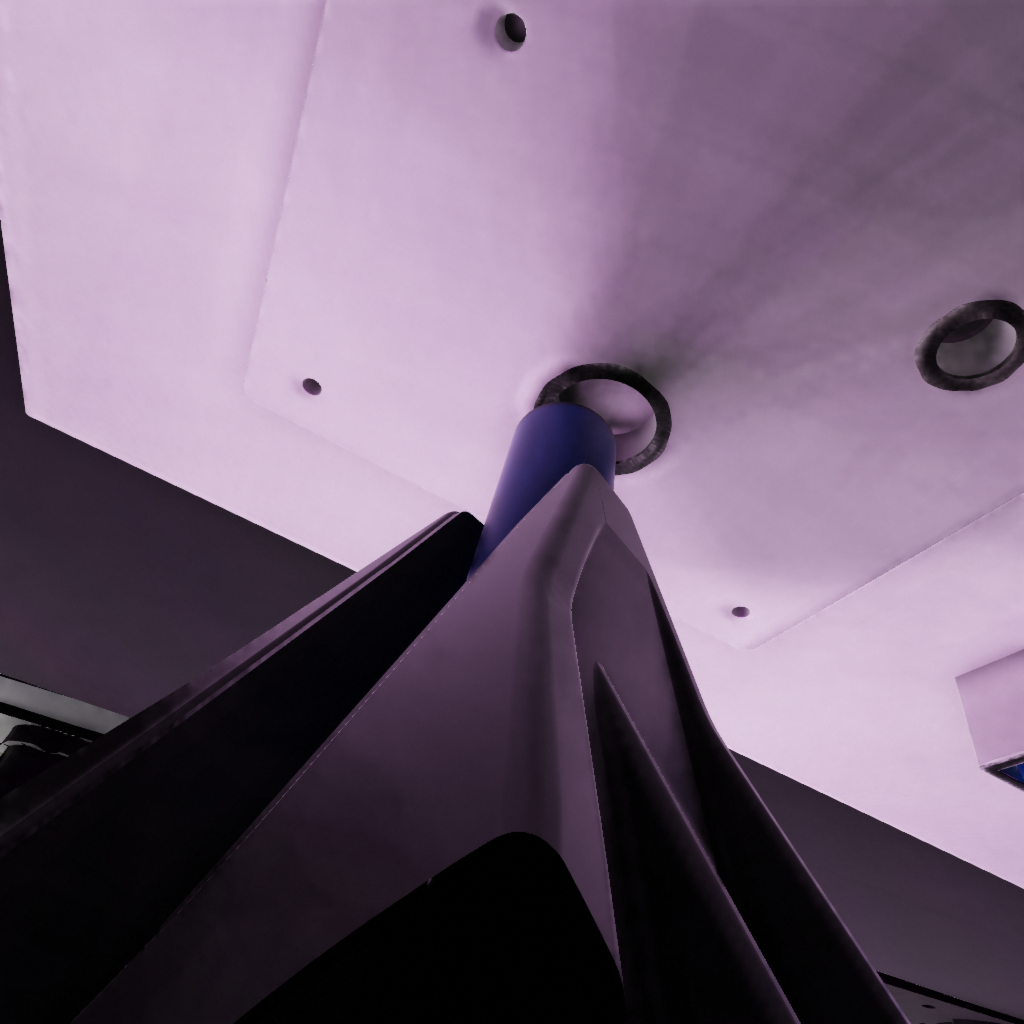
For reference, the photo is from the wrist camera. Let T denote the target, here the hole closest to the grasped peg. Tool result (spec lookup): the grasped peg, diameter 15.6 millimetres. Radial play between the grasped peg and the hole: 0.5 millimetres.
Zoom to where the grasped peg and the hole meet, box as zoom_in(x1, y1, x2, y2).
zoom_in(400, 250, 710, 560)
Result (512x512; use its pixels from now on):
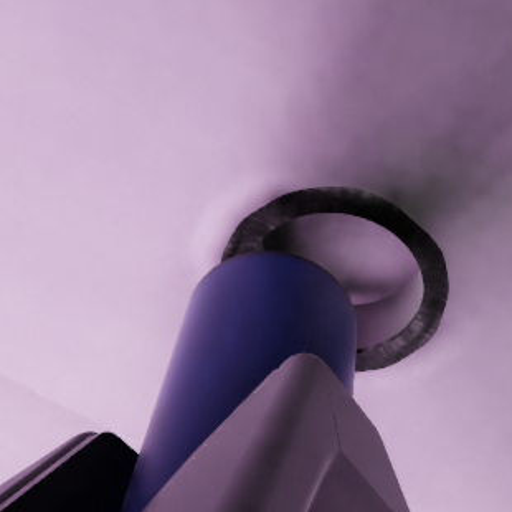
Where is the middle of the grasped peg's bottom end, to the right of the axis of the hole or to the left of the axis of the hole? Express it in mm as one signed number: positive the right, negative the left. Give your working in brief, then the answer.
Leading end at [270, 326], hole at [333, 287]
Gap along the axis ≈ 7.5 mm
Pushed straight in, it lands at [283, 276]
Its miss has a component of 51.0 px to the left
Scale that way ≈ 10.51 px/mm
Offset = 51.0 / 10.51 = 4.9 mm
=> -4.9
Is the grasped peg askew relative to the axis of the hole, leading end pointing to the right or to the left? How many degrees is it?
2° left
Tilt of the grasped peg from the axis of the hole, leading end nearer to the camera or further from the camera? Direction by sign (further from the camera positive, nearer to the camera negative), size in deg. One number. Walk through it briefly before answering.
If it were straight, the grasped peg would be seen about 41° from end-on
It's seen about 30° from end-on
Its back end leans 41 - 30 = 11° nearer to the camera, so its leading end points further from the camera
=> 11
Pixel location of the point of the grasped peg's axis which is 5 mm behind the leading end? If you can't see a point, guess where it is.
[265, 354]
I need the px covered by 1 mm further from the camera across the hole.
8.4
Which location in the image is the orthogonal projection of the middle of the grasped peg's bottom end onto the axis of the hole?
[323, 338]
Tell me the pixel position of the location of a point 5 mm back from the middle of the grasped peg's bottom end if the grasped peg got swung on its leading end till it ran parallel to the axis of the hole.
[261, 362]
